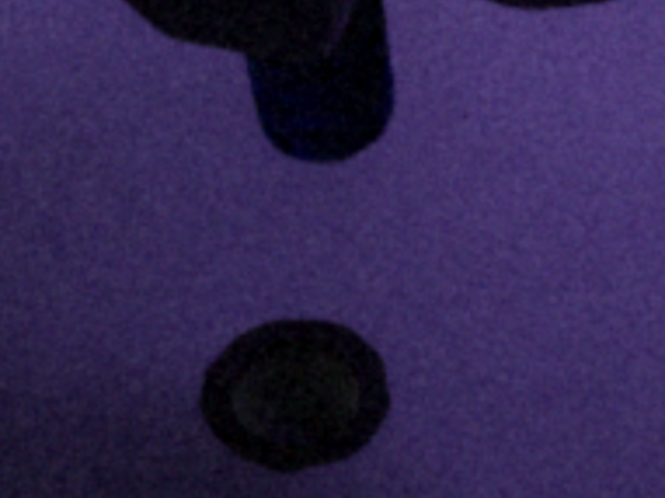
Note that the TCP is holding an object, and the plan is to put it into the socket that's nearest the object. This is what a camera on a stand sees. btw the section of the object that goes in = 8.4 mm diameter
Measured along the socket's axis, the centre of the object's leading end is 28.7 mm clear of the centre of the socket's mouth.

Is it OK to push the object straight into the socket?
No. Swing the object's back end 2 degrees right and 9 degrees farther from the camera, pivoting on its leading end. Shift the object 4 mm left and 1 mm closer to the camera. Then slide it straight in.
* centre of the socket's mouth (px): (295, 392)
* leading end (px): (326, 106)
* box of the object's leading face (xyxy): [256, 47, 395, 166]
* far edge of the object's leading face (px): (319, 46)
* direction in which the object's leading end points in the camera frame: [0.08, 0.41, 0.91]
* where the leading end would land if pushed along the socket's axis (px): (348, 375)
